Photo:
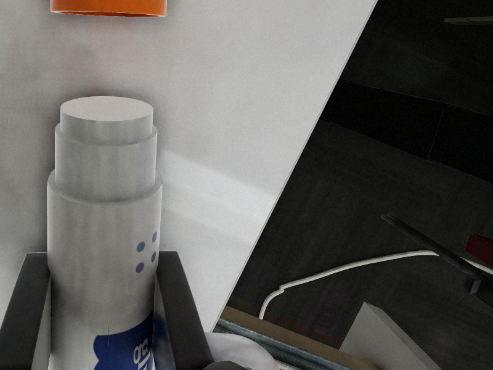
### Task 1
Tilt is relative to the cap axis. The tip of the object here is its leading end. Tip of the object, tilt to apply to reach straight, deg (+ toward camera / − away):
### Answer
-4°

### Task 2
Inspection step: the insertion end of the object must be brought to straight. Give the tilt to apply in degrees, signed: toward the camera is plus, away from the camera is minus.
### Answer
-4°

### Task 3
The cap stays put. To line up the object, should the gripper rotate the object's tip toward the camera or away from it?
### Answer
Rotate the tip 4° away from the camera.
